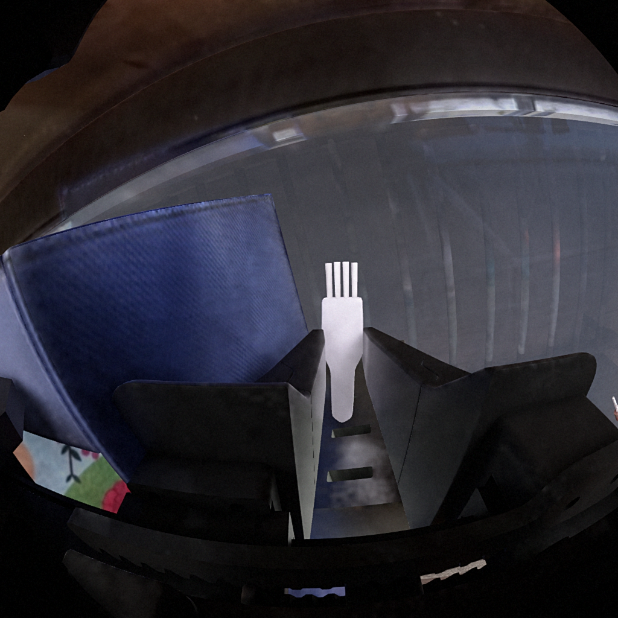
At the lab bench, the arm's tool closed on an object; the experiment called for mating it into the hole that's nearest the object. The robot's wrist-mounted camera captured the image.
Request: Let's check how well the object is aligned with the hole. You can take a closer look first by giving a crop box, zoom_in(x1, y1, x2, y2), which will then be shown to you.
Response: zoom_in(240, 300, 420, 480)
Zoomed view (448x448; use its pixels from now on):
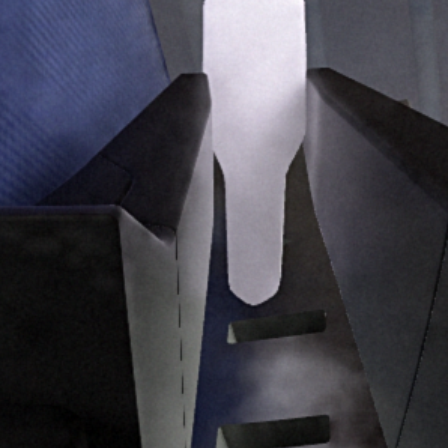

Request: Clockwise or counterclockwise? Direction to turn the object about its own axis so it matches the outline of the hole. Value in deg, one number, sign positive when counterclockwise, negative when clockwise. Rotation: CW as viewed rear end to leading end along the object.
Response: 2

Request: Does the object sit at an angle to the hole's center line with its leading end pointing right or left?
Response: Left

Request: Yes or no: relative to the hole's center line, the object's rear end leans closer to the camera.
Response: No

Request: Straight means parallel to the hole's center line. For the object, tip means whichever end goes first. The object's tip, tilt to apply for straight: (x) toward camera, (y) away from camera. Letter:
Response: y

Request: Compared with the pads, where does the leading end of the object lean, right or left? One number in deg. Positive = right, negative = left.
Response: 0

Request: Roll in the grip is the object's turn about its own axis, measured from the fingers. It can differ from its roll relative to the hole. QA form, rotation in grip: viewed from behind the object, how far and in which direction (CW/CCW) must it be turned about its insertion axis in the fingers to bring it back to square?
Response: 11° CCW
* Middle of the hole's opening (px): [276, 326]
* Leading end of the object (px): [254, 300]
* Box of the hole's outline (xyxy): [227, 308, 326, 343]
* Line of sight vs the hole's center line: 46°
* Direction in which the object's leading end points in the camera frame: [0.03, 0.99, 0.14]
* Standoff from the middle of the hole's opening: 6.7 mm
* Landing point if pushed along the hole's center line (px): [262, 328]
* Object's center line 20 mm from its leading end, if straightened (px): [227, 203]
